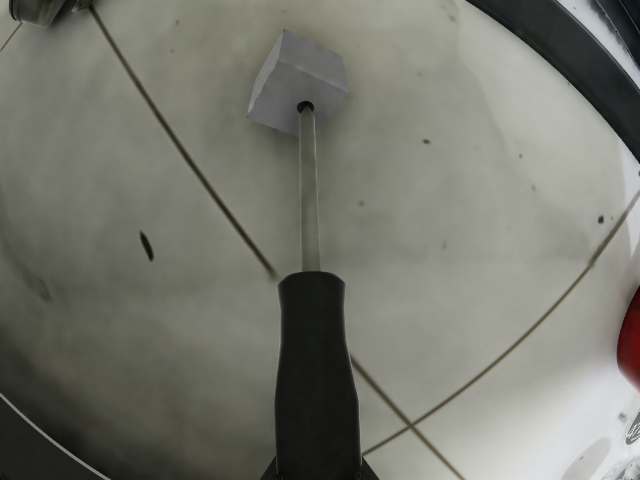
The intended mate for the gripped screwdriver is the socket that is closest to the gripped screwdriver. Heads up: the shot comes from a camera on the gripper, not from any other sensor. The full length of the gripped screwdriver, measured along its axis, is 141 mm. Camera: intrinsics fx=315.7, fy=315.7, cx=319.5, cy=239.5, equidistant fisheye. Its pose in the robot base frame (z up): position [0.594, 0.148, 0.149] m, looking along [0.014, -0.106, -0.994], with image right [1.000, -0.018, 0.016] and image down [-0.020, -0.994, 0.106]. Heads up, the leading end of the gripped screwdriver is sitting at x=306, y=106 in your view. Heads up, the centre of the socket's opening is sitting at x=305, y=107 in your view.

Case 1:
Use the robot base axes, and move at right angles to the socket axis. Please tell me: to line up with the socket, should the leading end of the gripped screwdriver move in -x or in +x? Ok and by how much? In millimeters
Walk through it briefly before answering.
Move right ≈ -0.4 mm, along [1.00, -0.03, -0.03]
Move away from the camera ≈ 1.9 mm, along [-0.04, -0.57, -0.82]
x: -0.4 × 1.0 + 1.9 × -0.04 = -0.5 mm
So: -x, 0.5 mm

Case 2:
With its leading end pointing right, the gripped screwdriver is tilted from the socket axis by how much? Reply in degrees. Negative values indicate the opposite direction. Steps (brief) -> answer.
Leading end at x=306, y=106
50 mm back along its center line: x=309, y=237
If it were straight, that would be at x=305, y=231
The difference has a component of 4.9 px right
At about 3.91 px/mm, that's 4.9 / 3.91 = 1.3 mm
Its back end leans asin(1.3 / 50) = 1° that way, so its leading end points left
So: -1

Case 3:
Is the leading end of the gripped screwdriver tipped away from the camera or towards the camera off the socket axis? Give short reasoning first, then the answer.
If it were straight, the gripped screwdriver would be seen about 37° from end-on
It's seen about 42° from end-on
Its back end leans 42 - 37 = 5° away from the camera, so its leading end points towards the camera
So: towards

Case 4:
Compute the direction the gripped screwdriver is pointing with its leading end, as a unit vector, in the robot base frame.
[-0.02, 0.86, -0.51]

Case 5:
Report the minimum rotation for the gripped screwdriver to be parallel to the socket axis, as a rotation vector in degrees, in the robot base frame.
[-4, -1, -1]

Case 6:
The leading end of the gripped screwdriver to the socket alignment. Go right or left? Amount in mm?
left, 0.4 mm

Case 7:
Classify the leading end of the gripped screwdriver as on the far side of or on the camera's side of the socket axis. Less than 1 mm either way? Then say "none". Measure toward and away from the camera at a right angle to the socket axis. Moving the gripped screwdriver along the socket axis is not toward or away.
camera's side
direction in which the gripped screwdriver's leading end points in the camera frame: [-0.04, -0.91, 0.41]
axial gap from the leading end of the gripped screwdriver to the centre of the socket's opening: 1.8 mm
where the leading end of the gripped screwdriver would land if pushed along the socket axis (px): x=306, y=103
